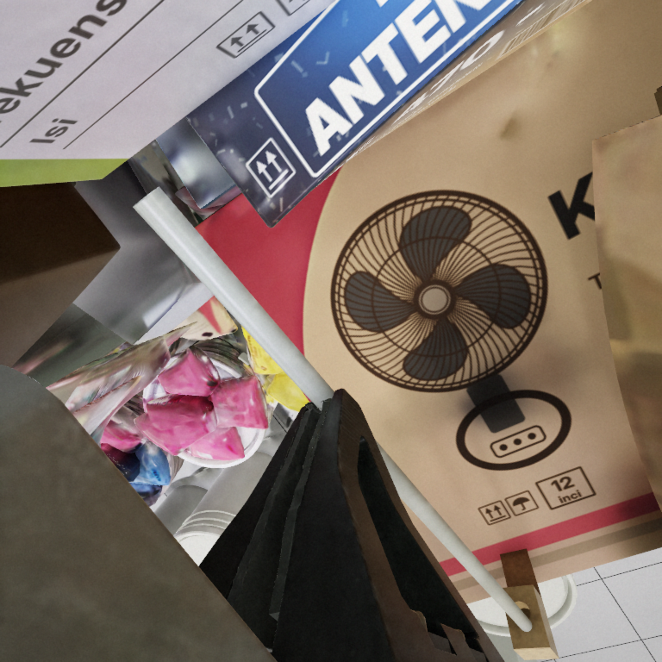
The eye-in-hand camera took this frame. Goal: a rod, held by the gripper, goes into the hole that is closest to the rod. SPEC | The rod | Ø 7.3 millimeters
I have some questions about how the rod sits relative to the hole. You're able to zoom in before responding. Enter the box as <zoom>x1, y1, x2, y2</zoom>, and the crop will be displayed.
<zoom>470, 562, 570, 662</zoom>
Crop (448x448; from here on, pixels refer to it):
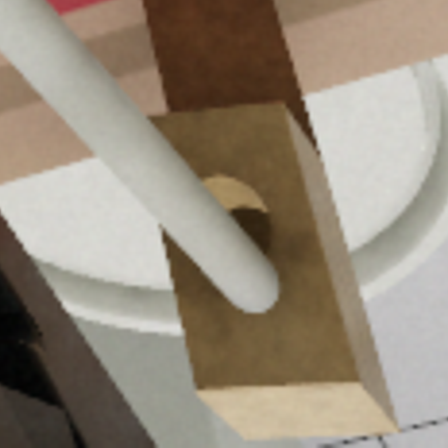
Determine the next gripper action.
Tilt the rod's back end 2.3° right and 3.3° down in the image, pivoting on its leading end. Shift the rod 6.9 mm up in the image. Then slide it straight in.
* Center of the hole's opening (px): (228, 222)
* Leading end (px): (249, 279)
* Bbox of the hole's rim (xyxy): [186, 175, 272, 270]
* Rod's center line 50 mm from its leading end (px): (130, 146)
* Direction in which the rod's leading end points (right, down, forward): [0.52, 0.68, 0.51]
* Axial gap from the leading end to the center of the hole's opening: 1.4 mm
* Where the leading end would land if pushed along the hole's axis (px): (251, 282)
